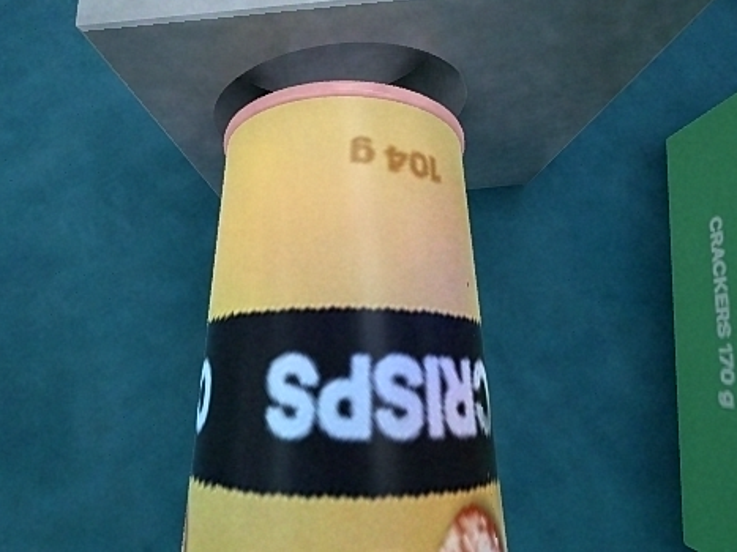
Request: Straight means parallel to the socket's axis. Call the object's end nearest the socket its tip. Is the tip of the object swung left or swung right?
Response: It's swung right.
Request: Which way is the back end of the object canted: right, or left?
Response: It's canted left.
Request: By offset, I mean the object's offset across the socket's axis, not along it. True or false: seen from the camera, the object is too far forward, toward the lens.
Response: False
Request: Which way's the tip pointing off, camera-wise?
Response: Away from the camera.
